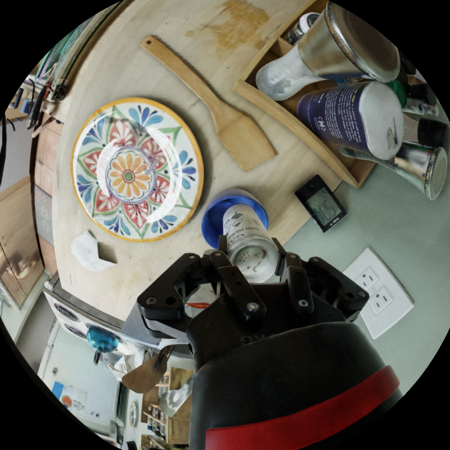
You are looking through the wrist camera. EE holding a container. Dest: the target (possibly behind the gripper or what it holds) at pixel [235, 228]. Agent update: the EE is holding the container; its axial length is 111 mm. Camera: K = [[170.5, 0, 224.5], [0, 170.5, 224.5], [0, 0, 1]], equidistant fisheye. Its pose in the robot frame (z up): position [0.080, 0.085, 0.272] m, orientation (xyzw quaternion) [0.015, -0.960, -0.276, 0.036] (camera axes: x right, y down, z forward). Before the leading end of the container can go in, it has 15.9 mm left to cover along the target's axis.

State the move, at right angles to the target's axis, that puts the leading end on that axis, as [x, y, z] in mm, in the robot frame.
[3.0, 23.6, 0.0]
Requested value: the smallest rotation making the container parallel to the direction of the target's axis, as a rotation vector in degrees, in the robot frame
[-11, -3, 0]
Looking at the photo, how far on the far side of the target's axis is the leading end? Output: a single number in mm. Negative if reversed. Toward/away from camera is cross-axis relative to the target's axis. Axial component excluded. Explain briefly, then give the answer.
Leading end at (240, 220), target at (235, 228)
Gap along the axis ≈ 15.9 mm
Pushed straight in, it lands at (238, 214)
Its miss has a component of 12.0 px closer to the camera
Scale that way ≈ 0.55 px/mm
Offset = 12.0 / 0.55 = 21.8 mm
Answer: -21.8
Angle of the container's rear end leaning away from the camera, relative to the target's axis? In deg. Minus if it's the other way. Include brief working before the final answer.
Leading end at (240, 220)
50 mm back along its center line: (244, 235)
If it were straight, that would be at (245, 241)
The difference has a component of 6.5 px closer to the camera
At about 0.67 px/mm, that's 6.5 / 0.67 = 9.7 mm
Its rear end leans asin(9.7 / 50) = 11° that way, so its leading end points farther from the camera
Answer: -11
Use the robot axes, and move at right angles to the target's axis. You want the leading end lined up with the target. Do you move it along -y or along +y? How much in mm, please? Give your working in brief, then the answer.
Move right ≈ -9.5 mm, along [-0.96, -0.28, 0.00]
Move farther from the camera ≈ 21.8 mm, along [-0.28, 0.96, 0.00]
y: -9.5 × -0.28 + 21.8 × 0.96 = 23.6 mm
Answer: +y, 23.6 mm
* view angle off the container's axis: 21°
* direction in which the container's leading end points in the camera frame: [-0.01, -0.37, 0.93]
